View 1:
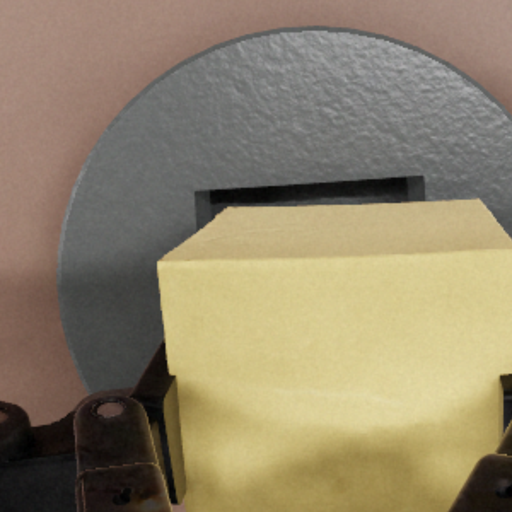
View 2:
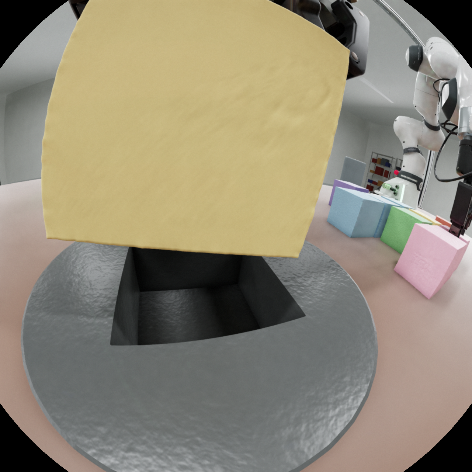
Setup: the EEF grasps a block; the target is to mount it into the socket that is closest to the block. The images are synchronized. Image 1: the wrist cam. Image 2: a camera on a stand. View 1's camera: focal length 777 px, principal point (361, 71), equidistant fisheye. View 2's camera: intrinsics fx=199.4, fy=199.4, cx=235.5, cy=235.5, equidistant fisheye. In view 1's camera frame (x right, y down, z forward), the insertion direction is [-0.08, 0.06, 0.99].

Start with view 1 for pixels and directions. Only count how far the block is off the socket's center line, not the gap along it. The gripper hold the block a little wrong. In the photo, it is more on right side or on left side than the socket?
Right side
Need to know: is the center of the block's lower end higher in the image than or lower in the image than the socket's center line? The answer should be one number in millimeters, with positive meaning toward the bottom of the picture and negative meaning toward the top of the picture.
1
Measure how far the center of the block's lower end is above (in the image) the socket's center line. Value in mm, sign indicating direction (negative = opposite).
-1
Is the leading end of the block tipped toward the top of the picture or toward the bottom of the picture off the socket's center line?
up
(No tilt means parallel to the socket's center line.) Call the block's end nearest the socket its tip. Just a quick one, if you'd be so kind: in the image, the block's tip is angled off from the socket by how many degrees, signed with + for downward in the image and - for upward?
-3°
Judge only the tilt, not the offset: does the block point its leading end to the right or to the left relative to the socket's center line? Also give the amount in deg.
right, 7°
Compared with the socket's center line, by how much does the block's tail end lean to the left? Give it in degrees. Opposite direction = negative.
7
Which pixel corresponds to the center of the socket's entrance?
(316, 293)
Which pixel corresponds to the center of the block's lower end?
(357, 322)
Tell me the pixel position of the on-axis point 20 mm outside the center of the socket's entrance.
(318, 311)
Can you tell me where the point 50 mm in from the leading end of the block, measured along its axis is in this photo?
(345, 403)
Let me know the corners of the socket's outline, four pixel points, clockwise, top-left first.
(193, 189), (424, 175), (435, 386), (212, 402)
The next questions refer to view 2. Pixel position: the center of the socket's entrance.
(199, 273)
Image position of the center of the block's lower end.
(175, 210)
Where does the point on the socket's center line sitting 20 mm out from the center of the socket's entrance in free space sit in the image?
(201, 228)
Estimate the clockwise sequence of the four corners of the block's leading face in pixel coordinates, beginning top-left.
(45, 239), (112, 185), (233, 200), (299, 258)
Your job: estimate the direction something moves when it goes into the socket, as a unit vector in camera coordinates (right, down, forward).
[-0.12, 0.89, 0.44]
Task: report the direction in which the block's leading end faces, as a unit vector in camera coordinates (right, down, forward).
[-0.22, 0.91, 0.36]
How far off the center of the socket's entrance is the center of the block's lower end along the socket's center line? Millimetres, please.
27 mm
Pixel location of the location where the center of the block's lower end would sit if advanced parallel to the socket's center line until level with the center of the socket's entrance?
(176, 272)
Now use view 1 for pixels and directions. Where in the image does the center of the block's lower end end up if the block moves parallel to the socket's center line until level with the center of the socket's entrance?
(350, 297)
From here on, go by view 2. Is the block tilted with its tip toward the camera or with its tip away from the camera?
It's tilted 3° with its tip toward the camera.
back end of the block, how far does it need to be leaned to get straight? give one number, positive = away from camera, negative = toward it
-3°
